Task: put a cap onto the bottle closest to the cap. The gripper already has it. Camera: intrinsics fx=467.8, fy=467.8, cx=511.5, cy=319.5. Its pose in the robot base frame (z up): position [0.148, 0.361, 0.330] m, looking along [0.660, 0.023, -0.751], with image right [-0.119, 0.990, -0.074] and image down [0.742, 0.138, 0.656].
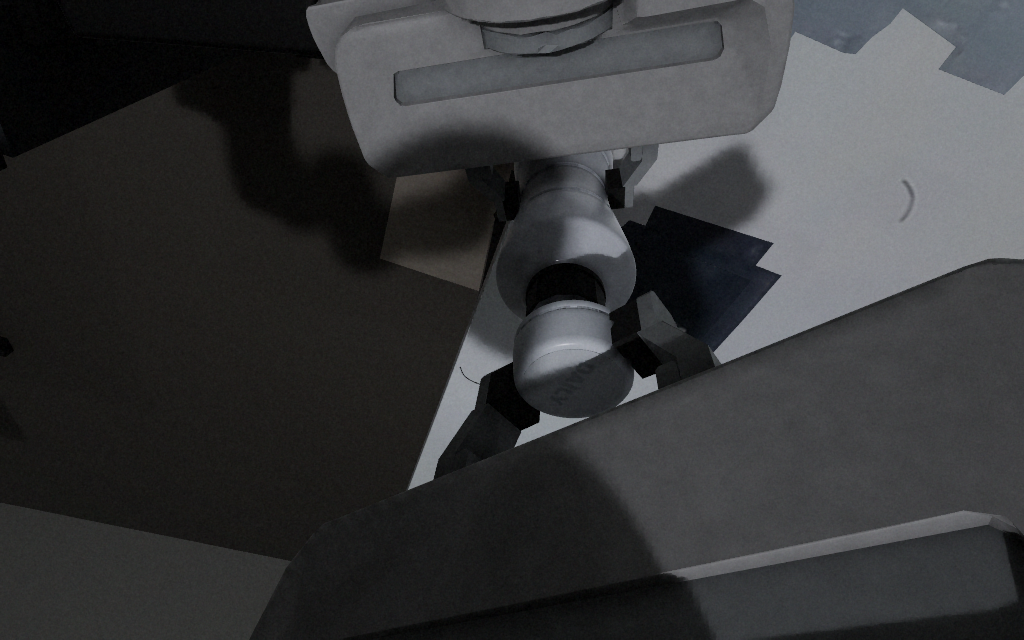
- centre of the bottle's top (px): (565, 323)
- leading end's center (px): (571, 343)
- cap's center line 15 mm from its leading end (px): (573, 376)
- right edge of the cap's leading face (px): (631, 342)
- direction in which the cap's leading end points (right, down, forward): [0.07, -0.66, 0.75]
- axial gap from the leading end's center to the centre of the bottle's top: 31 mm
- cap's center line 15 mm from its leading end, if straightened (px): (572, 375)
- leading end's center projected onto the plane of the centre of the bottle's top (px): (570, 289)
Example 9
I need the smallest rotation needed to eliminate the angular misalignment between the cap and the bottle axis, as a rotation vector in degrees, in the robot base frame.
[0, 0, 0]
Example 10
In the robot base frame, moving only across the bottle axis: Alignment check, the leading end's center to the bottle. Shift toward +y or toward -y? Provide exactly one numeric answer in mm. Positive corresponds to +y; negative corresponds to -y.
2
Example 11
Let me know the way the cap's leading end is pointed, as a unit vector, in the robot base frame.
[-0.01, 0.00, -1.00]
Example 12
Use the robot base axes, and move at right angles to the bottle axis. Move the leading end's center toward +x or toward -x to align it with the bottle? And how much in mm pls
+x, 18 mm
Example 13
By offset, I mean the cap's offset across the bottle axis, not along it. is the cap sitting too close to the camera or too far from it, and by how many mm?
too close to the camera, 18 mm
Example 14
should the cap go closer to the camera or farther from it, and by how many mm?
farther from the camera, 18 mm
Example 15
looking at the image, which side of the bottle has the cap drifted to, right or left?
right
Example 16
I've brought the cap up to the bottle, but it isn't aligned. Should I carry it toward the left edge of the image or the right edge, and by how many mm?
The left edge, 2 mm
